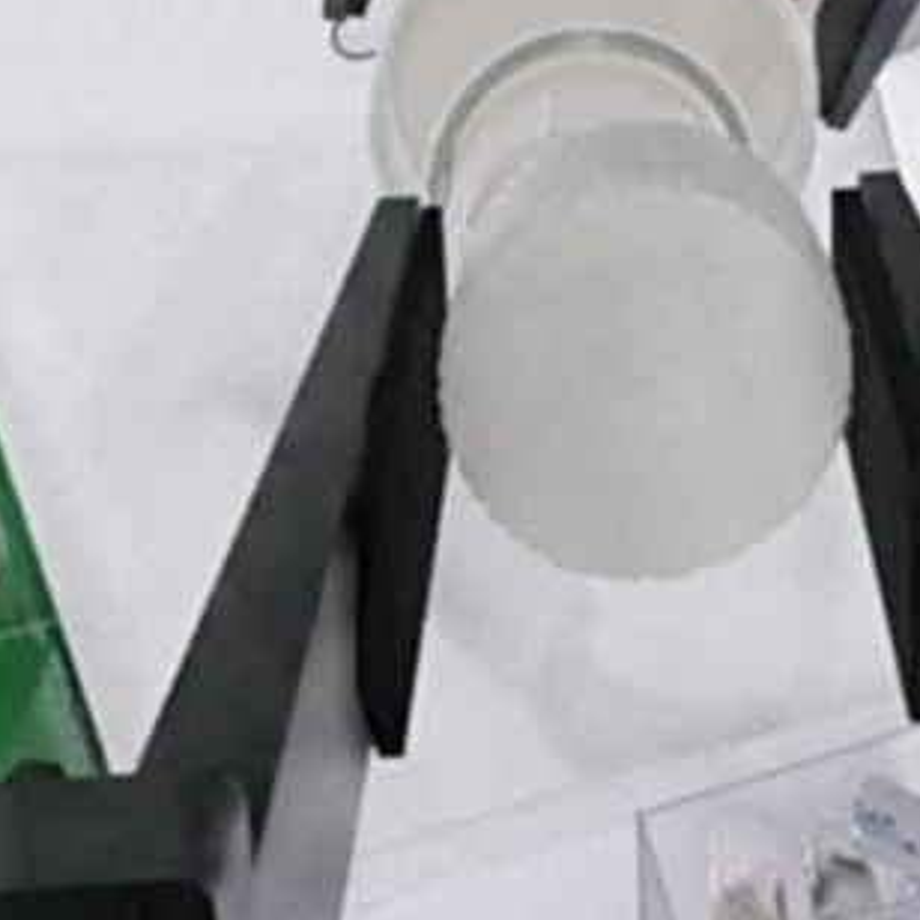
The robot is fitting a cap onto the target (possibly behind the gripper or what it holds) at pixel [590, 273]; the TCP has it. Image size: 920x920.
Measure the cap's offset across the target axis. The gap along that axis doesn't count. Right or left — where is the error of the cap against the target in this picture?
Right
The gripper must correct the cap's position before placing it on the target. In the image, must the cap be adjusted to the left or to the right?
To the left
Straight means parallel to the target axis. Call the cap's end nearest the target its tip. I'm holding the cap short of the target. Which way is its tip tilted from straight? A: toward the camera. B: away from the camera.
B
